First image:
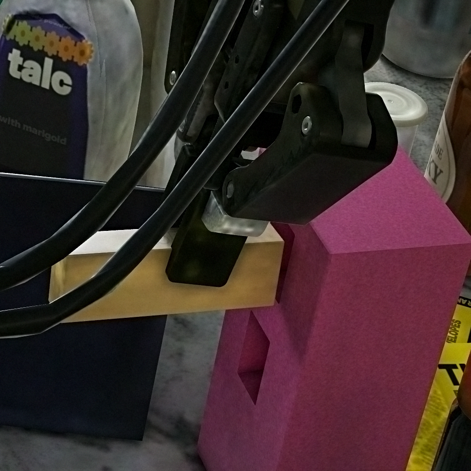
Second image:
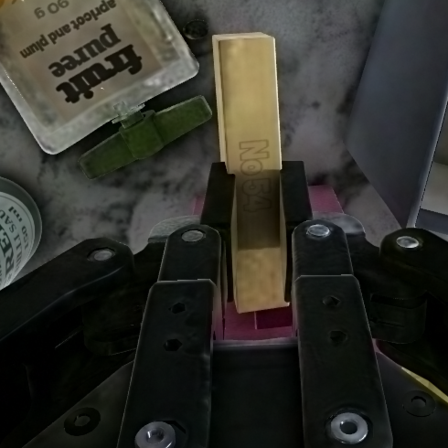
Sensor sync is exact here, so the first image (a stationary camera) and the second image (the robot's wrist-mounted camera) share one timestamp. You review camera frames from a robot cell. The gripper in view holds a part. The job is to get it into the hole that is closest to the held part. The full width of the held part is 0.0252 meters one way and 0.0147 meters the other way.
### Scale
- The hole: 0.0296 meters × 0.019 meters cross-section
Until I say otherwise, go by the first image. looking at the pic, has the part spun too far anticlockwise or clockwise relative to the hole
anticlockwise
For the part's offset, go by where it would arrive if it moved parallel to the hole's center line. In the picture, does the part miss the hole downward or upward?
It misses downward in the picture.
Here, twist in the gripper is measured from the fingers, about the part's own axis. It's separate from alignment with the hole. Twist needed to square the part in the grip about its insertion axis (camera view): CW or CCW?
CW
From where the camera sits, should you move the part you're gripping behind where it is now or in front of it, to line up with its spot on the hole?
Behind
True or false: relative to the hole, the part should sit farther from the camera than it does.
True
